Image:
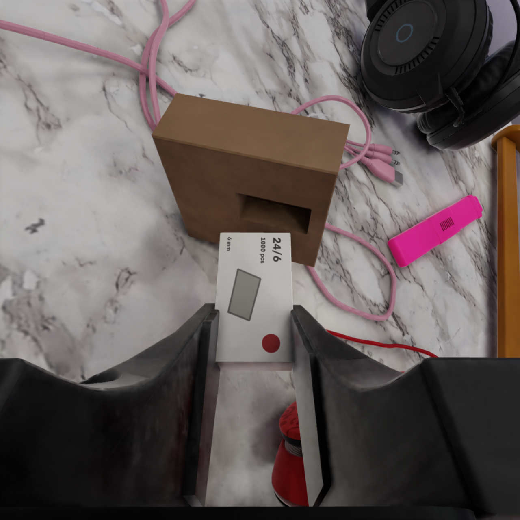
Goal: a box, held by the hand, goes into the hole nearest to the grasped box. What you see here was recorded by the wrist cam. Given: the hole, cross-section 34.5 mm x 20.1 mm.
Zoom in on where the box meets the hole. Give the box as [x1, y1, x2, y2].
[80, 150, 370, 440]
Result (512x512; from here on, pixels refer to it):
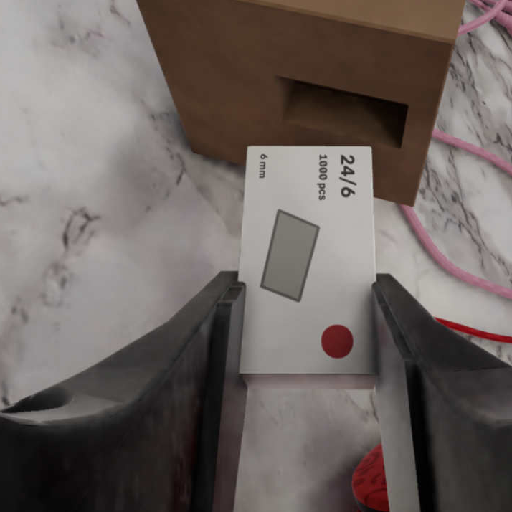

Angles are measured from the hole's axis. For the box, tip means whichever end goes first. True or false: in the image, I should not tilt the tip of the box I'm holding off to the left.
True

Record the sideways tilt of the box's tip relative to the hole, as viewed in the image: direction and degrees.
Left, 16°

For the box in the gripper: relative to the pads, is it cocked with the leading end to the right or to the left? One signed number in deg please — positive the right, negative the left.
1

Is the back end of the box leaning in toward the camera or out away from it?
toward

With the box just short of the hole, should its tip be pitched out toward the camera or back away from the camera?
Out toward the camera

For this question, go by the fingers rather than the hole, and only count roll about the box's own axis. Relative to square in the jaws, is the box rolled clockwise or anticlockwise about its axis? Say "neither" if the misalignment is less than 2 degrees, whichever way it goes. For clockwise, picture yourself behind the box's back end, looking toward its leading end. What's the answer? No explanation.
neither

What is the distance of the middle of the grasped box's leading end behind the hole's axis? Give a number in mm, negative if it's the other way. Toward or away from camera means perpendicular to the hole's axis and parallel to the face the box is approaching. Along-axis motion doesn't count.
2.7

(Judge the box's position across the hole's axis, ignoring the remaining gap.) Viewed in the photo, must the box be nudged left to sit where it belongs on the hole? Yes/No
No

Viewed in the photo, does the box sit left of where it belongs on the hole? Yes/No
Yes

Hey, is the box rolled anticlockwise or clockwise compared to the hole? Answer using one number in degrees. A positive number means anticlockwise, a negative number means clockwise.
-1

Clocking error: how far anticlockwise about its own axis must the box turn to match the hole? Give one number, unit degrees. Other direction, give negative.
1

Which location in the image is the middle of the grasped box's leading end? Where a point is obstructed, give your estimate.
x=309, y=162

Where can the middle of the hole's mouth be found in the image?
x=339, y=113

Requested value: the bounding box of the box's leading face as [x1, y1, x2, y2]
[247, 145, 371, 177]

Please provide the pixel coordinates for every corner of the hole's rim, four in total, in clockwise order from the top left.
x=273, y=74, x=408, y=104, x=400, y=149, x=279, y=121

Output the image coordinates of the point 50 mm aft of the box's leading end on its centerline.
x=306, y=360

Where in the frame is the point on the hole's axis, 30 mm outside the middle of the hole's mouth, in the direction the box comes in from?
x=306, y=212

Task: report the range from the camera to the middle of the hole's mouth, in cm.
16.6 cm

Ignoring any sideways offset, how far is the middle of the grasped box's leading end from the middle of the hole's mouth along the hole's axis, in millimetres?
15.1 mm

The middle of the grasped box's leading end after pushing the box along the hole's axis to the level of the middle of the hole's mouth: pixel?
x=326, y=114

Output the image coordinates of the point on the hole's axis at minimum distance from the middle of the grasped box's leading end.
x=323, y=161

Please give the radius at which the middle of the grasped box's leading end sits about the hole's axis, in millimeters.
4.2 mm
